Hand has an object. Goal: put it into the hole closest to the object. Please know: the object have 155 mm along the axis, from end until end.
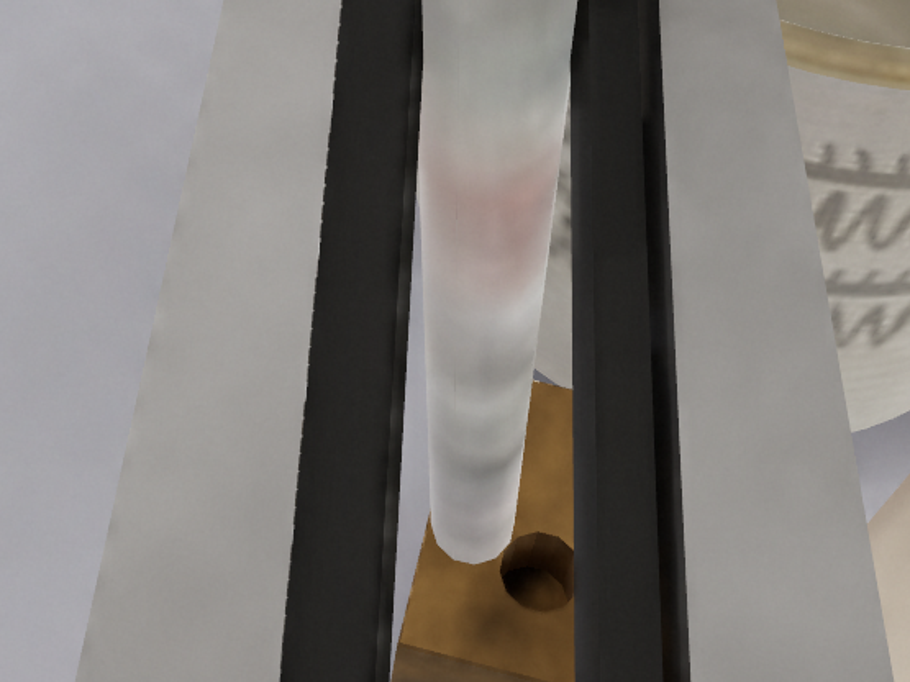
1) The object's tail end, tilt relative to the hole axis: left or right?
left
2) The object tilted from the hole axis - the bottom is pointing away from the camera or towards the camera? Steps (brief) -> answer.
If it were straight, the object would be seen about 22° from end-on
It's seen about 14° from end-on
Its tail end leans 22 - 14 = 8° towards the camera, so its bottom points away from the camera
Answer: away
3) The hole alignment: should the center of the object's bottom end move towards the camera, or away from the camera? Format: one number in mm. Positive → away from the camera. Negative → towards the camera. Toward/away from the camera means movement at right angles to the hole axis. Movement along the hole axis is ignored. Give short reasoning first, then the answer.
Bottom at [472, 526], hole at [540, 571]
Gap along the axis ≈ 16.5 mm
Pushed straight in, it lands at [458, 587]
Its miss has a component of 40.6 px towards the camera
Scale that way ≈ 9.23 px/mm
Offset = 40.6 / 9.23 = 4.4 mm
Answer: 4.4
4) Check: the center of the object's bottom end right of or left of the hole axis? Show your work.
Bottom at [472, 526], hole at [540, 571]
Gap along the axis ≈ 16.5 mm
Pushed straight in, it lands at [458, 587]
Its miss has a component of 75.2 px left
Scale that way ≈ 9.66 px/mm
Offset = 75.2 / 9.66 = 7.8 mm
Answer: left
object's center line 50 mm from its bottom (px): [480, 348]
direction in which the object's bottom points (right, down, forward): [0.02, 0.48, 0.87]
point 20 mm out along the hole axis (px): [566, 495]
